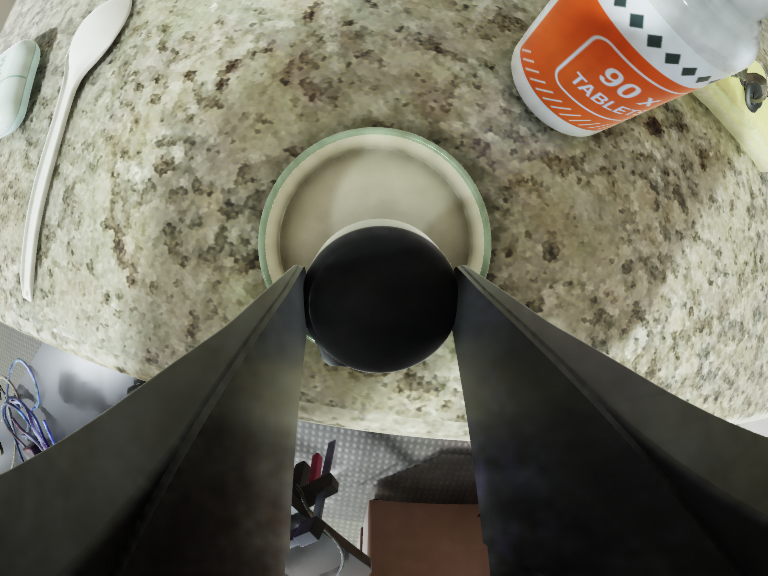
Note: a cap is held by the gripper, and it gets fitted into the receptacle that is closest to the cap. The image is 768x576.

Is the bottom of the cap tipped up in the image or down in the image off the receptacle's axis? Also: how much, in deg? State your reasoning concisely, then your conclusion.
Bottom at (379, 288)
10 mm back along its center line: (380, 302)
If it were straight, that would be at (380, 293)
The difference has a component of 9.0 px down in the image
At about 3.84 px/mm, that's 9.0 / 3.84 = 2.3 mm
Its top leans asin(2.3 / 10) = 13° that way, so its bottom points up in the image
Answer: 13 deg up
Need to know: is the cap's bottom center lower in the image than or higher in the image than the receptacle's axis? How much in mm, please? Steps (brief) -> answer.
Bottom at (379, 288), receptacle at (374, 243)
Gap along the axis ≈ 7.3 mm
Pushed straight in, it lands at (379, 285)
Its miss has a component of 42.3 px down in the image
Scale that way ≈ 3.28 px/mm
Offset = 42.3 / 3.28 = 12.9 mm
Answer: 12.9 mm lower
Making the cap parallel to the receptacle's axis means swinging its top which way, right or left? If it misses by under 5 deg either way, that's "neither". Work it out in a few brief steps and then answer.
Bottom at (379, 288)
10 mm back along its center line: (380, 302)
If it were straight, that would be at (380, 293)
The difference has a component of 0.7 px right
At about 3.89 px/mm, that's 0.7 / 3.89 = 0.2 mm
Its top leans asin(0.2 / 10) = 1° that way, so its bottom points left
Answer: neither
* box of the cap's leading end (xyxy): [309, 218, 448, 349]
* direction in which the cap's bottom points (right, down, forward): [-0.04, -0.35, 0.93]
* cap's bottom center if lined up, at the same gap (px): (374, 243)
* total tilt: 14 deg
